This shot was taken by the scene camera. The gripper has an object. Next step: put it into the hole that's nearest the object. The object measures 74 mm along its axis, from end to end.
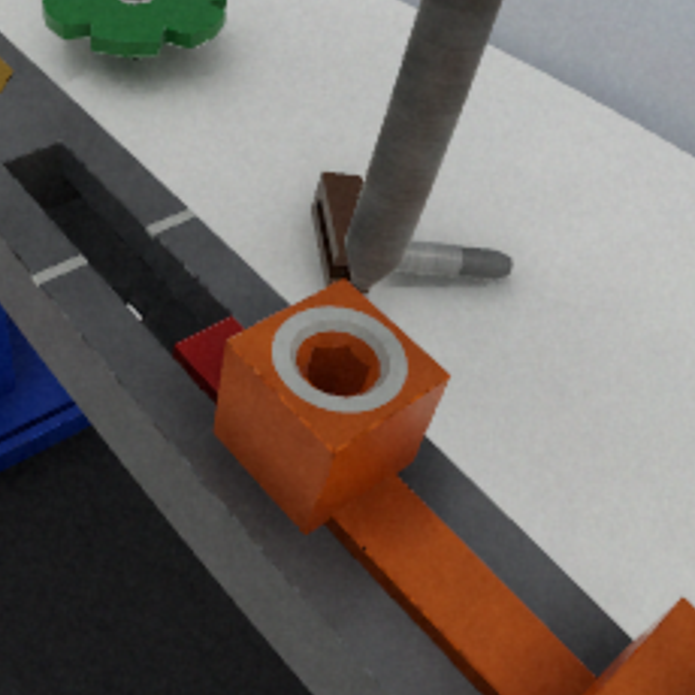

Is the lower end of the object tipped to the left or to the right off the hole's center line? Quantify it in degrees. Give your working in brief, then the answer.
Lower end at (362,282)
30 mm back along its center line: (452,26)
If it were straight, that would be at (432,14)
The difference has a component of 22.5 px to the right
At about 12.74 px/mm, that's 22.5 / 12.74 = 1.8 mm
Its tail end leans asin(1.8 / 30) = 3° that way, so its lower end points to the left
Answer: left, 3°
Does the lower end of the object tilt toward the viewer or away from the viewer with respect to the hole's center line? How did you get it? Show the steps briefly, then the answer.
Lower end at (362,282)
30 mm back along its center line: (452,26)
If it were straight, that would be at (432,14)
The difference has a component of 5.7 px toward the viewer
At about 5.38 px/mm, that's 5.7 / 5.38 = 1.1 mm
Its tail end leans asin(1.1 / 30) = 2° that way, so its lower end points away from the viewer
Answer: away
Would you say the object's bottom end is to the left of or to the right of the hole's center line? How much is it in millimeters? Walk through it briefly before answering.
Lower end at (362,282), hole at (340,357)
Gap along the axis ≈ 11.4 mm
Pushed straight in, it lands at (340,356)
Its miss has a component of 0.7 px to the right
Scale that way ≈ 9.2 px/mm
Offset = 0.7 / 9.2 = 0.1 mm
Answer: right, 0.1 mm
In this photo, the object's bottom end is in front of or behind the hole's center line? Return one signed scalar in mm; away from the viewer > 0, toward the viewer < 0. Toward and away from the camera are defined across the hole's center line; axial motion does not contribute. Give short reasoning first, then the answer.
Lower end at (362,282), hole at (340,357)
Gap along the axis ≈ 11.4 mm
Pushed straight in, it lands at (340,356)
Its miss has a component of 0.4 px away from the viewer
Scale that way ≈ 6.84 px/mm
Offset = 0.4 / 6.84 = 0.1 mm
Answer: 0.1
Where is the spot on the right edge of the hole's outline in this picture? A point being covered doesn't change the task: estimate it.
(385,369)
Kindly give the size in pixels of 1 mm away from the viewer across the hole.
6.8
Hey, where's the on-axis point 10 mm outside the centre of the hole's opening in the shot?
(358,292)
